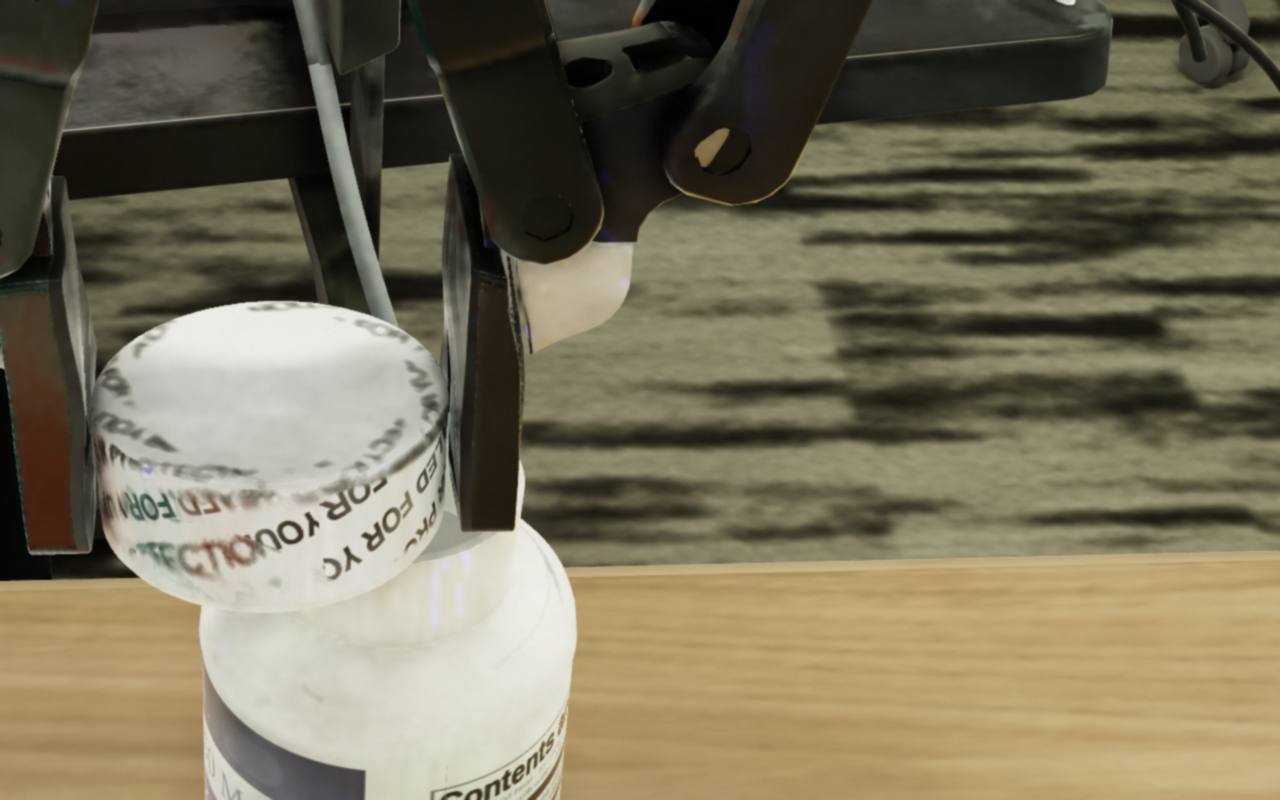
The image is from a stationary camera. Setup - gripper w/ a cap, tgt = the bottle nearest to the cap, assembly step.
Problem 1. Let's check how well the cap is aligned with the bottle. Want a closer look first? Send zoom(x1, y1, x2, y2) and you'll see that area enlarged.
zoom(0, 50, 750, 800)
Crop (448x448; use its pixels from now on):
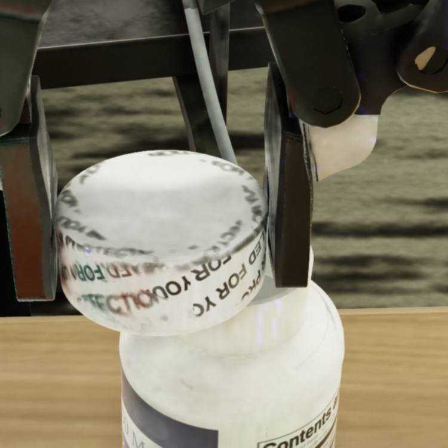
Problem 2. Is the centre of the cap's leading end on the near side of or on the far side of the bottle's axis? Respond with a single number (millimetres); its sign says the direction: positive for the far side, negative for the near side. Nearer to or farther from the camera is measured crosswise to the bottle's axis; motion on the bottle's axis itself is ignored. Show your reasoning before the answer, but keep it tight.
Lower end at [163, 278], bottle at [236, 254]
Gap along the axis ≈ 3.1 mm
Pushed straight on, it lands at [163, 290]
Its miss has a component of 37.1 px to the near side
Scale that way ≈ 3.35 px/mm
Offset = 37.1 / 3.35 = 11.1 mm
So: -11.1
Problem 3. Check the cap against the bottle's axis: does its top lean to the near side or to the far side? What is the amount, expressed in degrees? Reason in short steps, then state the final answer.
If it were straight, the cap would be seen about 49° from end-on
It's seen about 54° from end-on
Its top leans 54 - 49 = 5° to the far side, so its lower end points to the near side
So: 5° to the far side
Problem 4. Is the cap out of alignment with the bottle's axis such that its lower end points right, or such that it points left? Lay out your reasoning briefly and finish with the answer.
Lower end at [163, 278]
10 mm back along its center line: [162, 234]
If it were straight, that would be at [163, 237]
The difference has a component of 1.6 px left
At about 5.43 px/mm, that's 1.6 / 5.43 = 0.3 mm
Its top leans asin(0.3 / 10) = 2° that way, so its lower end points right
So: right
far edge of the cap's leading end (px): [167, 222]
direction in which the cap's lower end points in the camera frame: [-0.05, 0.83, 0.55]
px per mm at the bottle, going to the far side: 3.3
